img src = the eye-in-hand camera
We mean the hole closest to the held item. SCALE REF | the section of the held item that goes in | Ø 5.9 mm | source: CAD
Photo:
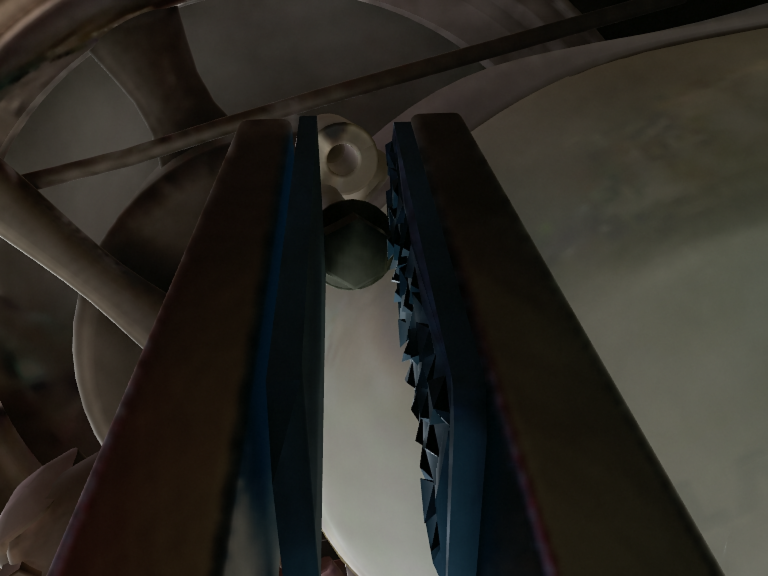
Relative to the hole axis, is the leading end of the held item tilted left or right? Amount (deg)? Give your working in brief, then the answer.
Leading end at (324, 200)
30 mm back along its center line: (346, 238)
If it were straight, that would be at (347, 239)
The difference has a component of 0.6 px left
At about 7.29 px/mm, that's 0.6 / 7.29 = 0.1 mm
Its back end leans asin(0.1 / 30) = 0° that way
Answer: 0 degrees
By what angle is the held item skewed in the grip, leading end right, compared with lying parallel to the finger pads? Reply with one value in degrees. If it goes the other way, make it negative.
-7
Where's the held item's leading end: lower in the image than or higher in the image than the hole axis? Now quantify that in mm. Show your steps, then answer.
Leading end at (324, 200), hole at (342, 159)
Gap along the axis ≈ 27.3 mm
Pushed straight in, it lands at (310, 177)
Its miss has a component of 17.0 px down in the image
Scale that way ≈ 4.88 px/mm
Offset = 17.0 / 4.88 = 3.5 mm
Answer: 3.5 mm lower
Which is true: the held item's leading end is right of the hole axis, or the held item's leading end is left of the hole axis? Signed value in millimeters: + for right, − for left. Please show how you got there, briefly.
Leading end at (324, 200), hole at (342, 159)
Gap along the axis ≈ 27.3 mm
Pushed straight in, it lands at (310, 177)
Its miss has a component of 32.7 px left
Scale that way ≈ 4.85 px/mm
Offset = 32.7 / 4.85 = 6.7 mm
Answer: -6.7
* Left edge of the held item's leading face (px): (306, 201)
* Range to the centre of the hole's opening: 16.3 cm
